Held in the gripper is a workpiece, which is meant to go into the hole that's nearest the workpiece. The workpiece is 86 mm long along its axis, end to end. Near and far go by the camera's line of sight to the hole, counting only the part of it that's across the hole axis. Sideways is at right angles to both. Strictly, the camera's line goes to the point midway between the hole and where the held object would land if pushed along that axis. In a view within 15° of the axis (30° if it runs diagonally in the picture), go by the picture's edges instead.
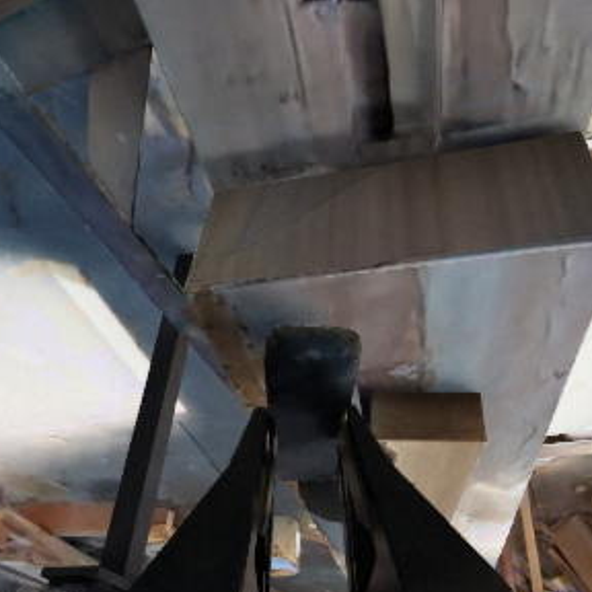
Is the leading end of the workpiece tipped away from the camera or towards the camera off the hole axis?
away
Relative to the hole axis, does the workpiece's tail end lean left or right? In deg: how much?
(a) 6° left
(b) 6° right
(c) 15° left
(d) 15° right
d
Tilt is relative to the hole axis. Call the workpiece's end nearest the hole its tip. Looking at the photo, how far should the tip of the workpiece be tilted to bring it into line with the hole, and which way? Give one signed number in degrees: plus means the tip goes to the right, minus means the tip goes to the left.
15°
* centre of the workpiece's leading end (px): (304, 479)
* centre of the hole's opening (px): (345, 475)
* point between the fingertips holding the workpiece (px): (307, 425)
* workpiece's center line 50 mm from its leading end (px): (308, 408)
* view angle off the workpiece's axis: 25°
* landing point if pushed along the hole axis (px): (307, 484)
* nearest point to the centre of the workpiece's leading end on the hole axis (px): (343, 471)
